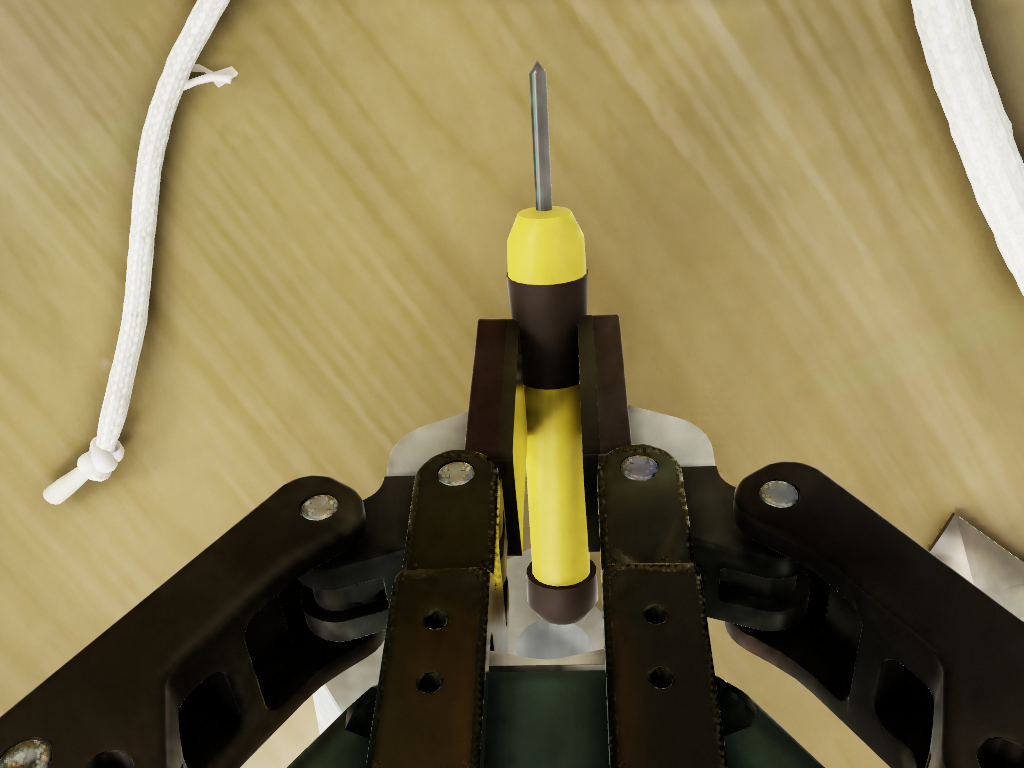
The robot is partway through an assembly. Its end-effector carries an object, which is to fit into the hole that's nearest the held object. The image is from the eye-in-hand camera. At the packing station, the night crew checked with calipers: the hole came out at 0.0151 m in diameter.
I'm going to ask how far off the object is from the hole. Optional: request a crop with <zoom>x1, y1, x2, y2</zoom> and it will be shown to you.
<zoom>310, 330, 720, 740</zoom>
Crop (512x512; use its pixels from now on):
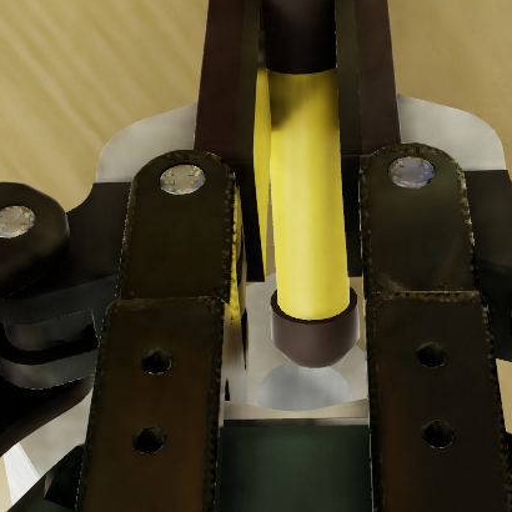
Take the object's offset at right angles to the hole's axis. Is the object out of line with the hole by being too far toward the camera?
No
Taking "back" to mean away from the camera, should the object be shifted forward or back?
forward
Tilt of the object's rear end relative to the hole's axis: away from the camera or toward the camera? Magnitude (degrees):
away, 16°
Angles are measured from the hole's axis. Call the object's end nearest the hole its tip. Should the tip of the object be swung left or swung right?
It should be swung left.
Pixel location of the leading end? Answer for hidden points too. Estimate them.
(316, 349)
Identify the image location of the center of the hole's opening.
(304, 397)
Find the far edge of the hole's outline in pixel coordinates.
(306, 360)
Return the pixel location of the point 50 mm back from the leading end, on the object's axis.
(302, 55)
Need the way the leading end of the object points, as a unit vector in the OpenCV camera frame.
[0.06, 0.92, 0.38]
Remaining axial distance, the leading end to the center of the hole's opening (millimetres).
9.3 mm
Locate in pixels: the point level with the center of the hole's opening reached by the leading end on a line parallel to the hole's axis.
(314, 387)
